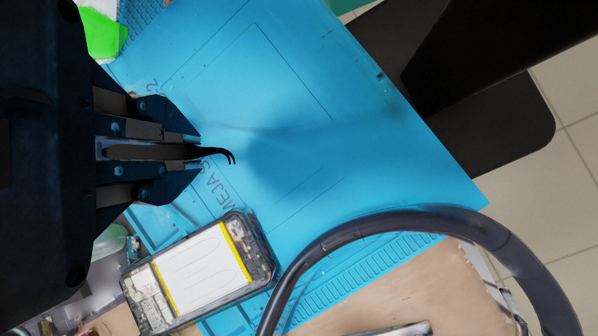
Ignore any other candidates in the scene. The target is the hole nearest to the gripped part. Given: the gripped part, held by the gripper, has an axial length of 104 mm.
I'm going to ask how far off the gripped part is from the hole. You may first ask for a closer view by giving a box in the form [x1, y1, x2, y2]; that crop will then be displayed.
[70, 100, 170, 200]
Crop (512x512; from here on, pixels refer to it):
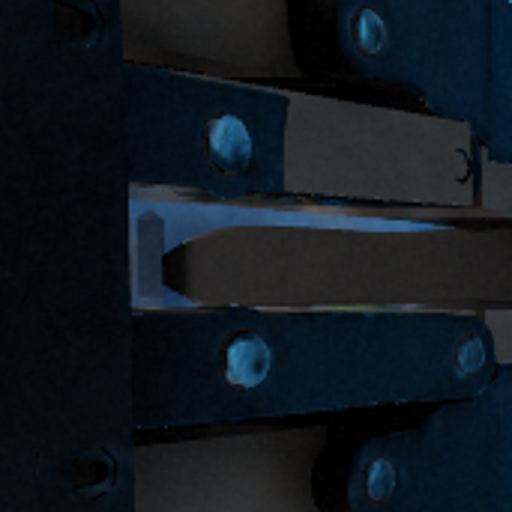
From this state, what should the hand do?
Tilt the gripped part's back end 4° to the far side, pivoting on its leading end. Shift the gripped part 1.7 mm toward the top of the picture and 1.7 mm to the near side. Then slide it straight in.
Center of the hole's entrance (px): (151, 258)
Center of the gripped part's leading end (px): (170, 270)
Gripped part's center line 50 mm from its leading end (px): (460, 268)
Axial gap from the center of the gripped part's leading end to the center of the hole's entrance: 1.1 mm
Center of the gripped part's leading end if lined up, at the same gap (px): (157, 258)
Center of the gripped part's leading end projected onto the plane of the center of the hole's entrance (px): (164, 270)
